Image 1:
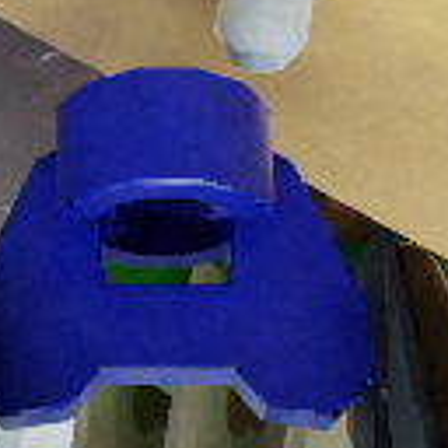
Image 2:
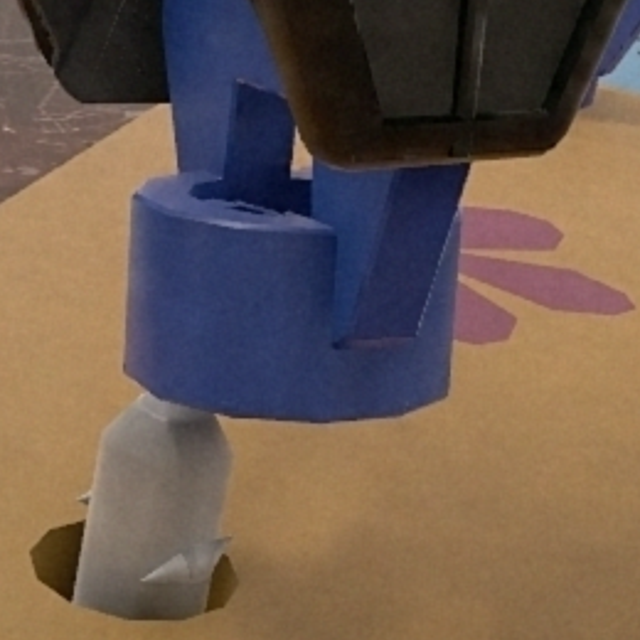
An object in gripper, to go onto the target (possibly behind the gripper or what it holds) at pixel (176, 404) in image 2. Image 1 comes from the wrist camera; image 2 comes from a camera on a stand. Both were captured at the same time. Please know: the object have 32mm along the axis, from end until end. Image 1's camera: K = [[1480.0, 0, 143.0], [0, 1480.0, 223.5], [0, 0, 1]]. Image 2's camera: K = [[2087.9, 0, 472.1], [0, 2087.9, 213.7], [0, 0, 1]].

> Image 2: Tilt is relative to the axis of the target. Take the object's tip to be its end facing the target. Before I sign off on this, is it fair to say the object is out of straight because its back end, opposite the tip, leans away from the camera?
Yes
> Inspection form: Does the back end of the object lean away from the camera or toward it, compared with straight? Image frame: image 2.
The back end leans 7° away from the camera.
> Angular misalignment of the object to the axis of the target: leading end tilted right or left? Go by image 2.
right
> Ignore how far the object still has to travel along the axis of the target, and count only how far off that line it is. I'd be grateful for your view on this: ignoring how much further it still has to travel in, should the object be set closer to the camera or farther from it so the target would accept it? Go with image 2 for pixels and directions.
farther
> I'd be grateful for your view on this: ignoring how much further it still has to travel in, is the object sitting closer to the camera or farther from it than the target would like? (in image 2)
closer
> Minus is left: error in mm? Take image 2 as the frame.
7.2 mm
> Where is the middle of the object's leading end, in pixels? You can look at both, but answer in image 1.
(162, 115)
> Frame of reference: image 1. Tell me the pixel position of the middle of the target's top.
(256, 62)
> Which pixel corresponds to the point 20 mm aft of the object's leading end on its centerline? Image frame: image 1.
(165, 302)
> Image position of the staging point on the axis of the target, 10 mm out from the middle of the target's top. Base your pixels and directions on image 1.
(242, 154)
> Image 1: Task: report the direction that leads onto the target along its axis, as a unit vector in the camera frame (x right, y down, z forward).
[0.16, -0.92, 0.35]
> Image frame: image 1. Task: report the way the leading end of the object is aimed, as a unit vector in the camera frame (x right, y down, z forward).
[-0.01, -0.92, 0.40]
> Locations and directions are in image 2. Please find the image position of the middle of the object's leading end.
(289, 380)
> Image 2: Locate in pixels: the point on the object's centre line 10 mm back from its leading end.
(298, 231)
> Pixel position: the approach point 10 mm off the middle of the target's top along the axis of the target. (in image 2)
(200, 269)
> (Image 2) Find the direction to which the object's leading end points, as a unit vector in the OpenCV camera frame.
[-0.07, 0.98, 0.18]
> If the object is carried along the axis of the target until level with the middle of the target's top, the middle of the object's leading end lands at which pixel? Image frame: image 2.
(274, 457)
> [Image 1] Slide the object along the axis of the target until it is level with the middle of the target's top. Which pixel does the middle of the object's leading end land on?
(170, 66)
